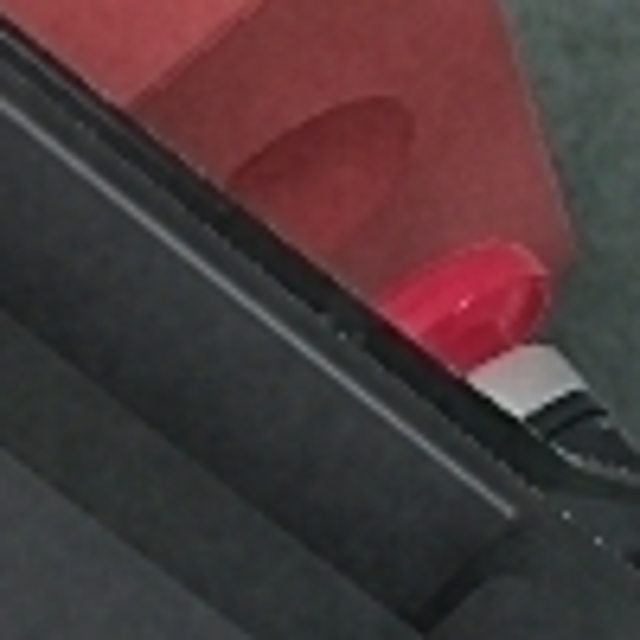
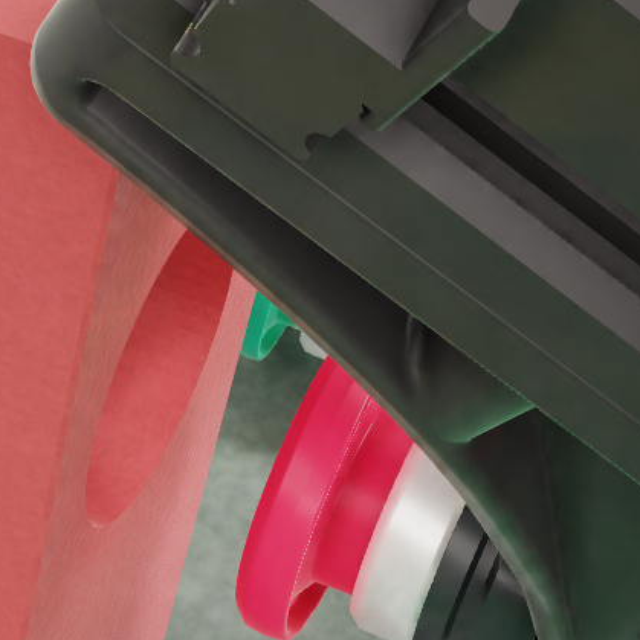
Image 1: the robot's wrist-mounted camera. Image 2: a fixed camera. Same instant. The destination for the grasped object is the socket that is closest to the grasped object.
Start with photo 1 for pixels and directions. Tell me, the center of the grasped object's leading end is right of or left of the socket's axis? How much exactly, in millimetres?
0 mm
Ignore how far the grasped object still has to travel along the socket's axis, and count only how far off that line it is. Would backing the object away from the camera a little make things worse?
Yes
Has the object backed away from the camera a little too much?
Yes
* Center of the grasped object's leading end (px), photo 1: (379, 339)
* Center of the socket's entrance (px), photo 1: (278, 223)
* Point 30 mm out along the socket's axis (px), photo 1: (443, 415)
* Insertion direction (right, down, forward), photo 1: [-0.65, -0.74, 0.15]
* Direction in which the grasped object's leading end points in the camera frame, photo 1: [-0.64, -0.75, 0.16]
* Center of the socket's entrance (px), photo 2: (164, 365)
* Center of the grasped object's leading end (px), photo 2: (289, 459)
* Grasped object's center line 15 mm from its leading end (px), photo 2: (414, 509)
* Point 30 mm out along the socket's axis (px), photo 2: (413, 462)
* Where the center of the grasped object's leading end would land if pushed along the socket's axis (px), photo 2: (155, 405)
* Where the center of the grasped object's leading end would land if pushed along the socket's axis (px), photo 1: (291, 235)
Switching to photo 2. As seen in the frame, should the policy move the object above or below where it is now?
Above
